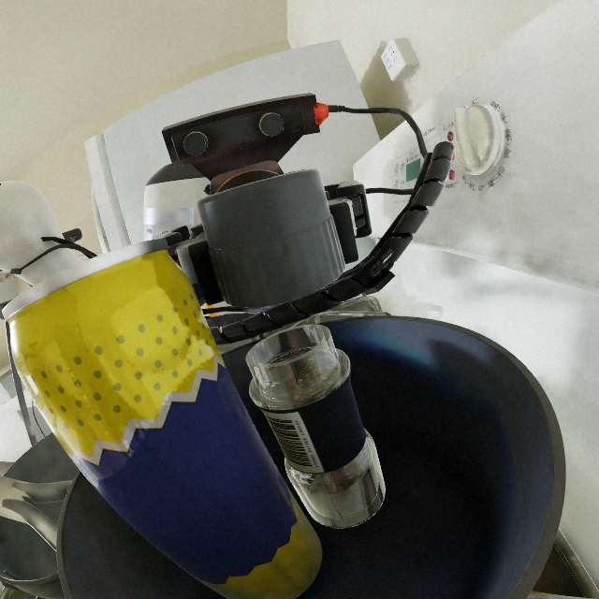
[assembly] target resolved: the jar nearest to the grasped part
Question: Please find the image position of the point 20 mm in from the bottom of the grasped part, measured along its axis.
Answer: [267, 222]
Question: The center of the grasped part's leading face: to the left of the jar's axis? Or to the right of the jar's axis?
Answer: Right
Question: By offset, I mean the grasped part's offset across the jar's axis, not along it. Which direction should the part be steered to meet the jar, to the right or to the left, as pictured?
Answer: It should be steered to the left.
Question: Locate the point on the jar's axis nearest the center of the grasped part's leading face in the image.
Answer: [265, 282]
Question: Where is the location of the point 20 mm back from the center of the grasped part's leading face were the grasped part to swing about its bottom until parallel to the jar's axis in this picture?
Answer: [264, 222]
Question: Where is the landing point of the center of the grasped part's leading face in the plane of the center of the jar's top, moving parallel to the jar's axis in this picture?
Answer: [303, 338]
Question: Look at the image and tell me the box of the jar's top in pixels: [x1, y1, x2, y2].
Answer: [245, 324, 330, 367]
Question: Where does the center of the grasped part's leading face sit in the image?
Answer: [282, 277]
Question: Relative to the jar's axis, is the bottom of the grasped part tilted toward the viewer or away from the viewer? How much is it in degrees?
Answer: 10 degrees away
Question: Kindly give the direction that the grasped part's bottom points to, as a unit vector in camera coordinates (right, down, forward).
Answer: [0.23, 0.88, 0.40]
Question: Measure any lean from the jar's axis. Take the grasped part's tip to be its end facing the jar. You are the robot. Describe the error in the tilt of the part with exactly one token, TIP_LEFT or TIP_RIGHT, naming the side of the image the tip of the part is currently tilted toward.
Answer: TIP_LEFT
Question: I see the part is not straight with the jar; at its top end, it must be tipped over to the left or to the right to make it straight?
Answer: It must be tipped to the left.
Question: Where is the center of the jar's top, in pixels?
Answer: [287, 343]
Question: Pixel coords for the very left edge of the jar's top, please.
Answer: [245, 357]
